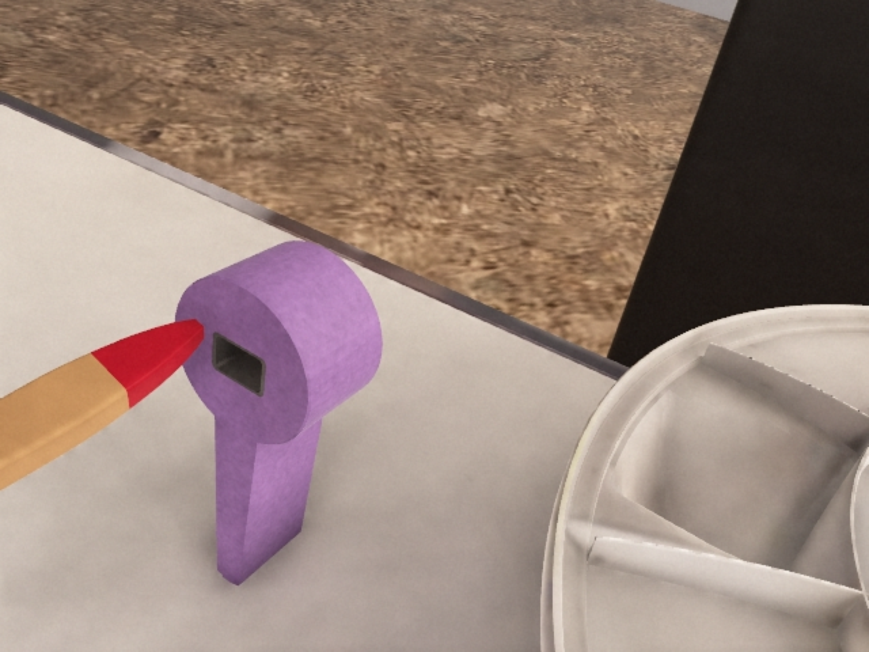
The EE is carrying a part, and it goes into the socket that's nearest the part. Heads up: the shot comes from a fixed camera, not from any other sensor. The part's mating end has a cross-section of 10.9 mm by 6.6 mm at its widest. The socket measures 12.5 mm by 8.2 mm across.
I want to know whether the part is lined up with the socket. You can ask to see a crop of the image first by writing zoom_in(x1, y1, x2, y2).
zoom_in(40, 190, 320, 470)
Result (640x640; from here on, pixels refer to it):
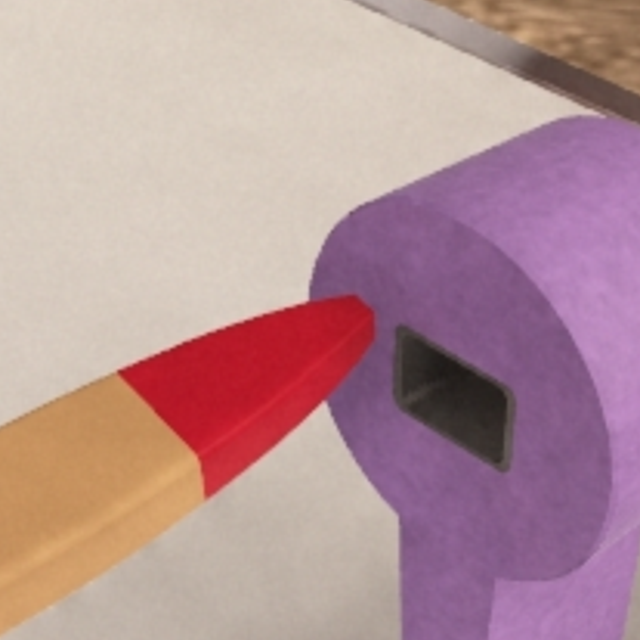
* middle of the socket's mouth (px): (452, 398)
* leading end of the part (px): (364, 316)
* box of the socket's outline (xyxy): [400, 330, 508, 467]
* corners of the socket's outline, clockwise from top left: (403, 330), (508, 392), (502, 467), (400, 404)
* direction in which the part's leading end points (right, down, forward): [0.65, -0.48, 0.59]
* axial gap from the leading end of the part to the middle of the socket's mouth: 0.3 cm
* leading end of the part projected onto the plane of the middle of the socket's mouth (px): (394, 301)
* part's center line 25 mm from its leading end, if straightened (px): (115, 442)
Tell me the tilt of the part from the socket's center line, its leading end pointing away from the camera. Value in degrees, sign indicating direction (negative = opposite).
-12
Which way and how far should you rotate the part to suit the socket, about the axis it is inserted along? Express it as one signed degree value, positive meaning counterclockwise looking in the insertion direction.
+11°
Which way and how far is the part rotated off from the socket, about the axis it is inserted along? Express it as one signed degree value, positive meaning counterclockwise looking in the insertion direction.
-11°
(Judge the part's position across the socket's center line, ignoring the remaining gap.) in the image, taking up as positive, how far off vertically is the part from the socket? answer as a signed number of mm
+10 mm
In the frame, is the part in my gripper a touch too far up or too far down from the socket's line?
up
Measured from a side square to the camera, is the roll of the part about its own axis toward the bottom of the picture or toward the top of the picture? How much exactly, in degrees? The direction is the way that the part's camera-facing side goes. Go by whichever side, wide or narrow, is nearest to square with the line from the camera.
up, 34°
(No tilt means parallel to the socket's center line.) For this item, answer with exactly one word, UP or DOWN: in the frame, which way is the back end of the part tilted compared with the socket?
DOWN
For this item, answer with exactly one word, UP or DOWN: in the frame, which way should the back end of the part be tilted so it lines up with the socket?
UP
